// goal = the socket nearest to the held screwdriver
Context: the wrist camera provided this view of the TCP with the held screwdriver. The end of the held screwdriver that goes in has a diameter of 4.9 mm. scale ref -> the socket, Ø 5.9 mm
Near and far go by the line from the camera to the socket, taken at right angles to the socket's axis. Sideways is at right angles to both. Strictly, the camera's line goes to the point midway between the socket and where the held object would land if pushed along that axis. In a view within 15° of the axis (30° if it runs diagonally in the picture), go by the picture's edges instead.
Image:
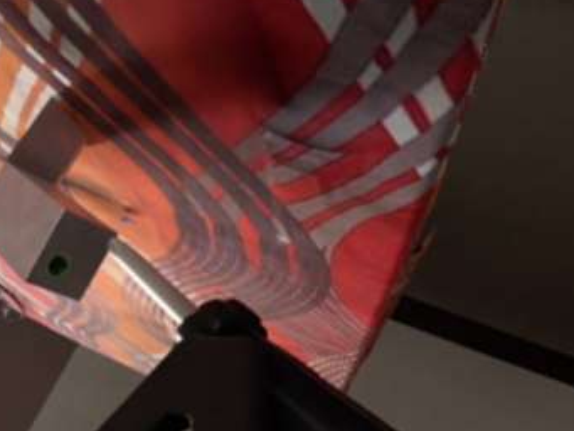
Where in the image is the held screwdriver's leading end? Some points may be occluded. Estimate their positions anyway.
(111, 240)
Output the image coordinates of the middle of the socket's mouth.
(58, 265)
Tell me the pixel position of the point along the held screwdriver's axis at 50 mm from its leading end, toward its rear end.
(223, 349)
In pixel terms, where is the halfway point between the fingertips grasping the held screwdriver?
(245, 364)
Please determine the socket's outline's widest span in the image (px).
23 px
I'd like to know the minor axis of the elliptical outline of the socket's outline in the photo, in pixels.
18 px
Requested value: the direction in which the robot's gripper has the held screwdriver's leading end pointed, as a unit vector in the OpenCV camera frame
[-0.47, -0.32, 0.82]
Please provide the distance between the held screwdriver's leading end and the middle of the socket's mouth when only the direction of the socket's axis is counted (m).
0.0125 m
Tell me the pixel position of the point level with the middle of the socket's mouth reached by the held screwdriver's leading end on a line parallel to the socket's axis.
(85, 220)
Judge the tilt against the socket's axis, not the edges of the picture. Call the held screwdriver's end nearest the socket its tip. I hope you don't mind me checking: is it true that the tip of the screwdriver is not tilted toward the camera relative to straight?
Yes
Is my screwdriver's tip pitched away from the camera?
Yes.
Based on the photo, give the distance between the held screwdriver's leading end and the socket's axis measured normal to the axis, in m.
0.0135 m
